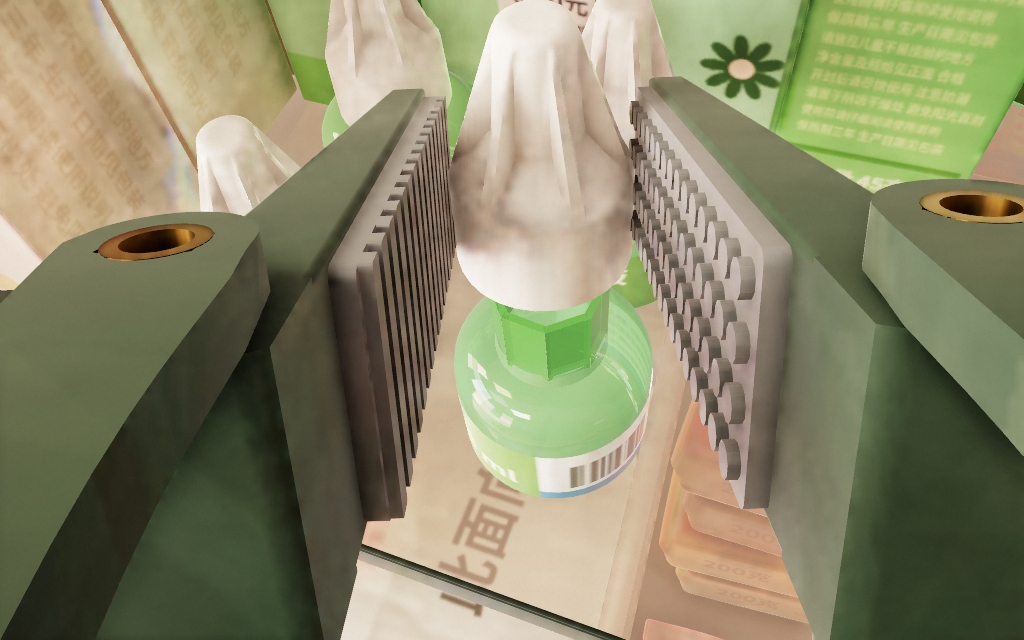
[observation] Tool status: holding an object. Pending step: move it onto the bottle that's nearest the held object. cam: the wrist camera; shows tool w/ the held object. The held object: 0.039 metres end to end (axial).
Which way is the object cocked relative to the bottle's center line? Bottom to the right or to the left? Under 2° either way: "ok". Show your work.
Bottom at (544, 244)
30 mm back along its center line: (536, 82)
If it were straight, that would be at (534, 95)
The difference has a component of 2.4 px to the right
At about 7.95 px/mm, that's 2.4 / 7.95 = 0.3 mm
Its tail end leans asin(0.3 / 30) = 1° that way, so its bottom points to the left
Final answer: ok

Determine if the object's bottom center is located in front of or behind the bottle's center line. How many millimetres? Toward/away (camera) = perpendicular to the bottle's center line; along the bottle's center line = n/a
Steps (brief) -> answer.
Bottom at (544, 244), bottle at (547, 281)
Gap along the axis ≈ 17.3 mm
Pushed straight on, it lands at (548, 306)
Its miss has a component of 25.4 px toward the viewer
Scale that way ≈ 4.73 px/mm
Offset = 25.4 / 4.73 = 5.4 mm
Final answer: 5.4 mm in front

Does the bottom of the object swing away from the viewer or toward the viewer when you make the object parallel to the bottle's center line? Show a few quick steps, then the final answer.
Bottom at (544, 244)
30 mm back along its center line: (536, 82)
If it were straight, that would be at (534, 95)
The difference has a component of 13.5 px away from the viewer
At about 5.46 px/mm, that's 13.5 / 5.46 = 2.5 mm
Its tail end leans asin(2.5 / 30) = 5° that way, so its bottom points toward the viewer
Final answer: Away

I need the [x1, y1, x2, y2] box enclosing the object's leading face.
[457, 183, 632, 312]

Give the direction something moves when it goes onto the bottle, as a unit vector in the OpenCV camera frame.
[0.07, 0.54, 0.84]

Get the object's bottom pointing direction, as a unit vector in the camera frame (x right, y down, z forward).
[0.06, 0.61, 0.79]
